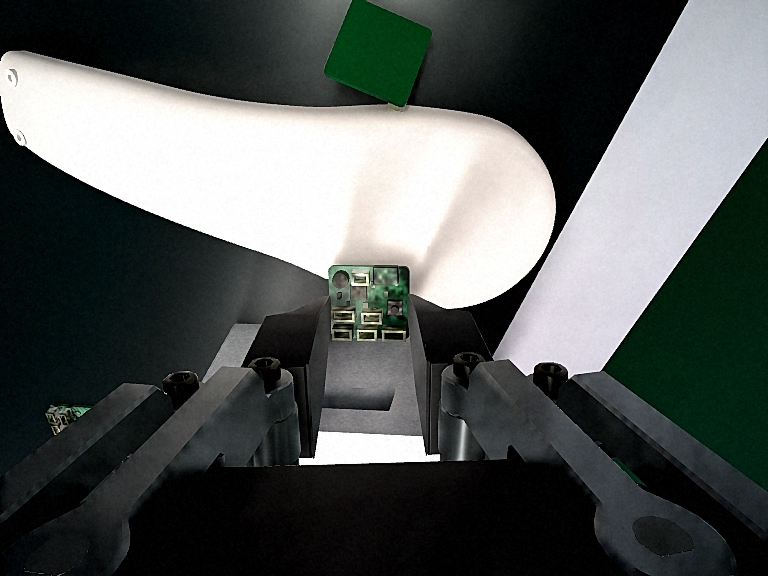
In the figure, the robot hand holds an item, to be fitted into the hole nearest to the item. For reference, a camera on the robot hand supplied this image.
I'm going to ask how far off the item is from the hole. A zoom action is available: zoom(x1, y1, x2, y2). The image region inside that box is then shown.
zoom(260, 210, 490, 440)
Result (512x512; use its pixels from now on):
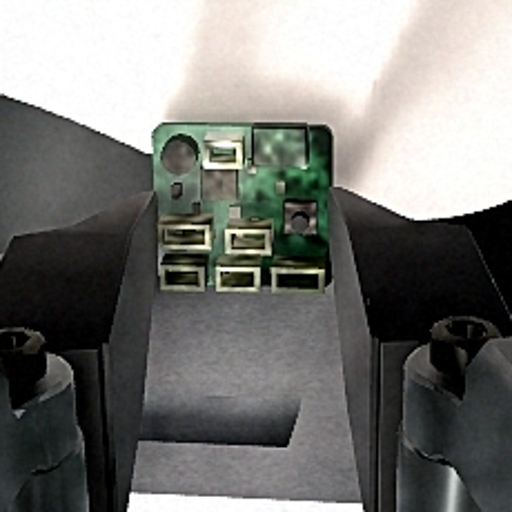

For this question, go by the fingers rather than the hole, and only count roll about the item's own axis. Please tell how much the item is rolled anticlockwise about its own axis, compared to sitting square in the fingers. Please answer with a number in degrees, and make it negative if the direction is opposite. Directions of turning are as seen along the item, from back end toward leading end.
-7
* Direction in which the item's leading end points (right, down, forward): [0.01, 0.94, 0.33]
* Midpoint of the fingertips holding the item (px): (242, 208)
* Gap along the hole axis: 21.4 mm
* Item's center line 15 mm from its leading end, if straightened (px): (239, 198)
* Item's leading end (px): (244, 289)

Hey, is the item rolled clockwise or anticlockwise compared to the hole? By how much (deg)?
0°

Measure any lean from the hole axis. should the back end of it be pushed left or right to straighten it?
left

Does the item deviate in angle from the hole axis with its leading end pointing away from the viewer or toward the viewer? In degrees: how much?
13° toward

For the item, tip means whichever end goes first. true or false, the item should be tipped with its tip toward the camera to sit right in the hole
false
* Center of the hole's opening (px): (200, 418)

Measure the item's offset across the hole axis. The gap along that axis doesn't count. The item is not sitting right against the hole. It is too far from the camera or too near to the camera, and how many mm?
Too far from the camera, by 1.9 mm.

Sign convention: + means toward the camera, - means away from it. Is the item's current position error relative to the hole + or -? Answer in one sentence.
The error is -.
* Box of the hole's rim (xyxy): [105, 391, 299, 447]
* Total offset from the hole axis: 7.5 mm
